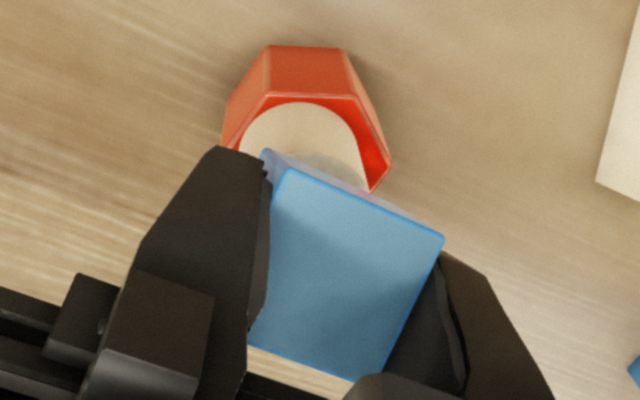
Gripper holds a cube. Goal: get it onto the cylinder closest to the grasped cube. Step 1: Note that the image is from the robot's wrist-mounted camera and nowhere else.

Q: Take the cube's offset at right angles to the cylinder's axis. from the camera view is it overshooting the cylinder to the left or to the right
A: to the left
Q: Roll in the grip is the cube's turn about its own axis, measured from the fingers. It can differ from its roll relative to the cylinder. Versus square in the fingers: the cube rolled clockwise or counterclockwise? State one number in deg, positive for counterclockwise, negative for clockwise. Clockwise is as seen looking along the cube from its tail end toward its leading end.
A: -1
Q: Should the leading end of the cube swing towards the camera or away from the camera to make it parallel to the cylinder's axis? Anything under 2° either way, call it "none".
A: Towards
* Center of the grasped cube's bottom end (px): (301, 240)
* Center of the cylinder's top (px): (303, 216)
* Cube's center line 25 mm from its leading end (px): (328, 277)
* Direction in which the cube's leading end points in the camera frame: [-0.20, -0.18, 0.96]
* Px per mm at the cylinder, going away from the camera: 4.2
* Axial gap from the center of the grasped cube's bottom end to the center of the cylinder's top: 0.0096 m
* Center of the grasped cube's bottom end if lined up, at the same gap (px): (305, 240)
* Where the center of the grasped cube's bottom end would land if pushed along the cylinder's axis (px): (299, 216)
